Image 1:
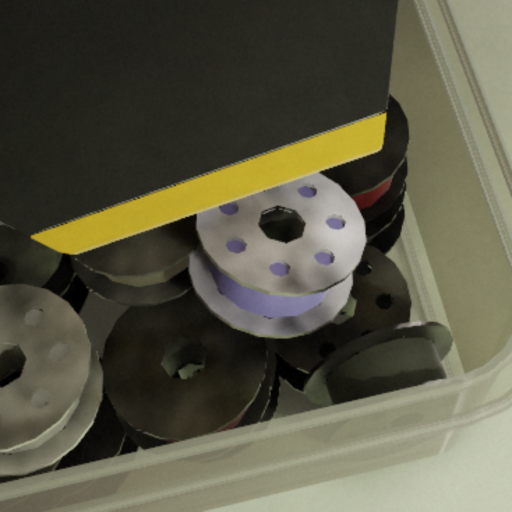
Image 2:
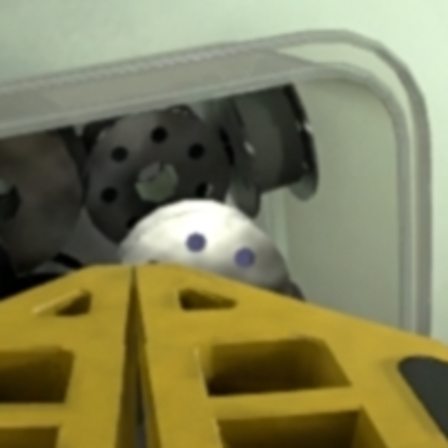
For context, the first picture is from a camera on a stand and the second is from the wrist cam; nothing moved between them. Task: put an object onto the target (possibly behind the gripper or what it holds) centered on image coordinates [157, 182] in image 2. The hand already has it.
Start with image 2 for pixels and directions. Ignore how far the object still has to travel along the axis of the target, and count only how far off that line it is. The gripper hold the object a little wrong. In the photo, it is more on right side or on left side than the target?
Right side

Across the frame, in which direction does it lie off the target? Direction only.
right

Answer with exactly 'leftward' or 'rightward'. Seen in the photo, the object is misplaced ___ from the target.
rightward

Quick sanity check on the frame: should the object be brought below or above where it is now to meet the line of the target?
Above

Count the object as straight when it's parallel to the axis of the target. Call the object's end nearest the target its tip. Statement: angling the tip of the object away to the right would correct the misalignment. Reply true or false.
false

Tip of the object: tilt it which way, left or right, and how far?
10° to the left

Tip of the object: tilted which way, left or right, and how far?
10° to the right

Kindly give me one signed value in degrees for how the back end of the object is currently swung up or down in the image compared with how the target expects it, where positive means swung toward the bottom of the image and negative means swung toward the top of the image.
-14°
